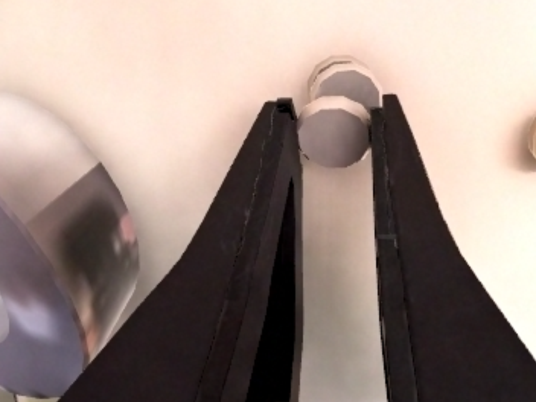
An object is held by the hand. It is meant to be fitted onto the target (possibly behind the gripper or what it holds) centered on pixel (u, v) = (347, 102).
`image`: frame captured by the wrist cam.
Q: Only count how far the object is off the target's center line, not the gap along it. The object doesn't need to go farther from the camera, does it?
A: No, it doesn't.
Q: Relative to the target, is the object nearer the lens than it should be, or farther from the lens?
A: Farther
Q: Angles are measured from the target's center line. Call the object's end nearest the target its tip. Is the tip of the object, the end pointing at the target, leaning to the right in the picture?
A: Yes
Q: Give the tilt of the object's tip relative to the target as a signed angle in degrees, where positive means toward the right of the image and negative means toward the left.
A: +9.4°
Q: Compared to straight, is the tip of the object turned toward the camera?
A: Yes
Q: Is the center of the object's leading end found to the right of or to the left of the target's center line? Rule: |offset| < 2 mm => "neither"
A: left
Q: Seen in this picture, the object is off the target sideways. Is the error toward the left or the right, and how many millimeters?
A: Toward the left, 4.0 mm
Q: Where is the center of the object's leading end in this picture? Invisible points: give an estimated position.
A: x=335, y=128
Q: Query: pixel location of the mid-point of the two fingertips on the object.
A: x=333, y=118
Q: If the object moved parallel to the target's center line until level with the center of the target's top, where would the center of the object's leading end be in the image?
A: x=333, y=122
